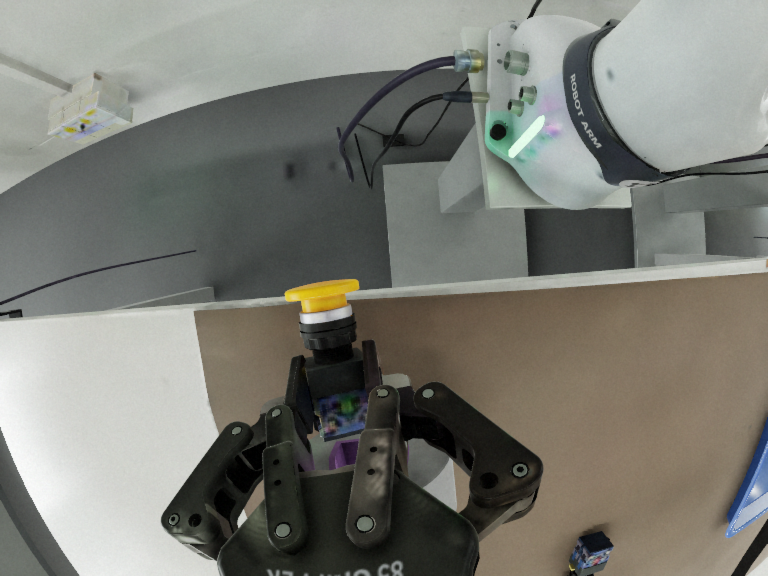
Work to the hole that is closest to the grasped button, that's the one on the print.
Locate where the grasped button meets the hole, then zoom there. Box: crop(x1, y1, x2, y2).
crop(210, 260, 480, 530)
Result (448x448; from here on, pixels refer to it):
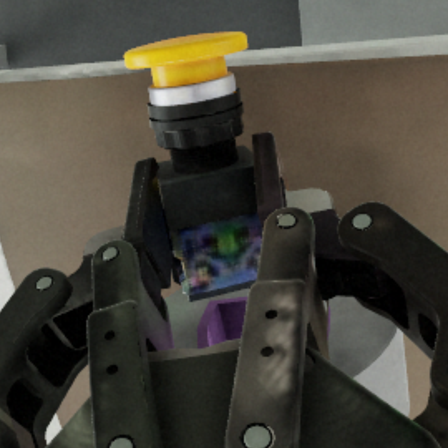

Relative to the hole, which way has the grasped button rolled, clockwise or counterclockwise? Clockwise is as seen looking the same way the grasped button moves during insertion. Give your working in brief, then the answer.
Across its leading end, its midline runs from x=176, y=285 to x=278, y=260
Matched to the hole, that would run from x=176, y=279 to x=280, y=266
So it's rolled about 16° counterclockwise
So: counterclockwise

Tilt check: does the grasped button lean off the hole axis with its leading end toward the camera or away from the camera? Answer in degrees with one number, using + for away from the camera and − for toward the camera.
-1

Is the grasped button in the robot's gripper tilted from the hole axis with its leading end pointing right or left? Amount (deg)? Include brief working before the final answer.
Leading end at x=228, y=273
50 mm back along its center line: x=199, y=128
If it were straight, that would be at x=196, y=129
The difference has a component of 2.9 px right
At about 3.25 px/mm, that's 2.9 / 3.25 = 0.9 mm
Its tail end leans asin(0.9 / 50) = 1° that way, so its leading end points left
So: 1° left

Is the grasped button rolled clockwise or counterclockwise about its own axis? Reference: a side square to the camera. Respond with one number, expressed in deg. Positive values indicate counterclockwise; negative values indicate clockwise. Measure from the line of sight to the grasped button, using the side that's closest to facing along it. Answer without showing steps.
+7

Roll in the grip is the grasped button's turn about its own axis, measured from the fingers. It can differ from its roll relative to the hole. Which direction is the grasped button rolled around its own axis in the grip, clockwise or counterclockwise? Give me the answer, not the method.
counterclockwise
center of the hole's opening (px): x=263, y=320
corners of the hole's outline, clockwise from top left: x=211, y=304, x=316, y=289, x=323, y=336, x=203, y=352
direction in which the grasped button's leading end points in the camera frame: [0.15, 0.99, 0.08]
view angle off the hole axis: 58°
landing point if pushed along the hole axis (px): x=240, y=324
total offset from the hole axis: 8.0 mm
